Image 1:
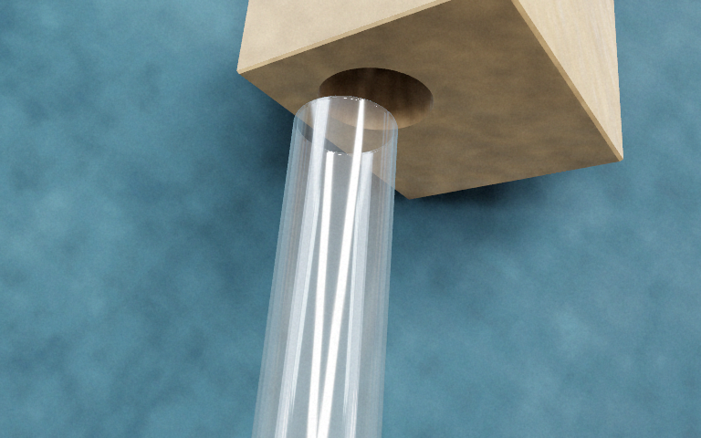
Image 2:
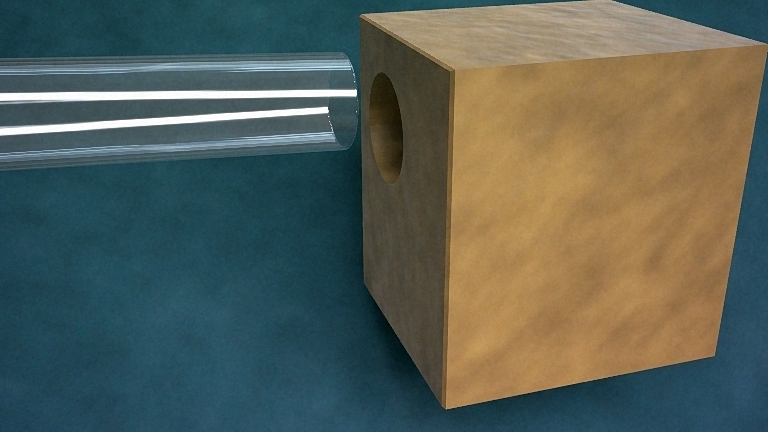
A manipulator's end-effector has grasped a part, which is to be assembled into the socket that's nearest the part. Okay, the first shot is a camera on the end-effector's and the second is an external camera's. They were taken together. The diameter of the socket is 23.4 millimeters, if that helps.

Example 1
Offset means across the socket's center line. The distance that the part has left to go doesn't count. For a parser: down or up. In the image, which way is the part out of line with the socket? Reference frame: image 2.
up

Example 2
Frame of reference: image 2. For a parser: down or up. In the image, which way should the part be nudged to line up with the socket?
down

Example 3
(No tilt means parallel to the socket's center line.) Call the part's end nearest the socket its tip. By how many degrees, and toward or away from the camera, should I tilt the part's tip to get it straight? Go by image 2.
4 degrees, toward the camera.

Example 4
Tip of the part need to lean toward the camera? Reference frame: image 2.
Yes

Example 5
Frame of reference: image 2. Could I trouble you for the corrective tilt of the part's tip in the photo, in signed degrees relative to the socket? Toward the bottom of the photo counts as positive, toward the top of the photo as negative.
-3°
